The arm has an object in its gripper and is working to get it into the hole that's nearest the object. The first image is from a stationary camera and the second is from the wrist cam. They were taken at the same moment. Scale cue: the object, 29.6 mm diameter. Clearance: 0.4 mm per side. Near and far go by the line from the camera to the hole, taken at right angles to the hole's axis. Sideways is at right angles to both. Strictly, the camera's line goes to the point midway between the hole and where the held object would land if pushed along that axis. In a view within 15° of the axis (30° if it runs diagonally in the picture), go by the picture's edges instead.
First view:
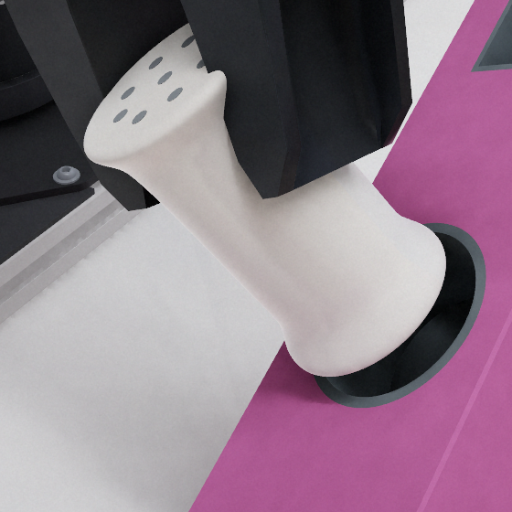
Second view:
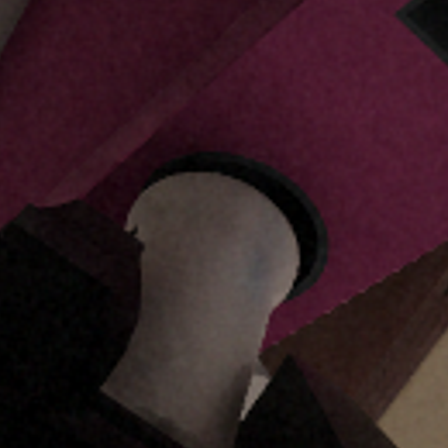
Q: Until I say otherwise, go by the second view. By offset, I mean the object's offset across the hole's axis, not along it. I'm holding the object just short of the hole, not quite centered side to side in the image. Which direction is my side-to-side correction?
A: Rightward.

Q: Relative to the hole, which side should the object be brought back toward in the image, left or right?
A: Right

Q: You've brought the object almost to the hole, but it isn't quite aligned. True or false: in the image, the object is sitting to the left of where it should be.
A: True

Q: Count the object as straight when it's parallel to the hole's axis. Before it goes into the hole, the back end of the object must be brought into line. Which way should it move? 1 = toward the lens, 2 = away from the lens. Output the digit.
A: 2
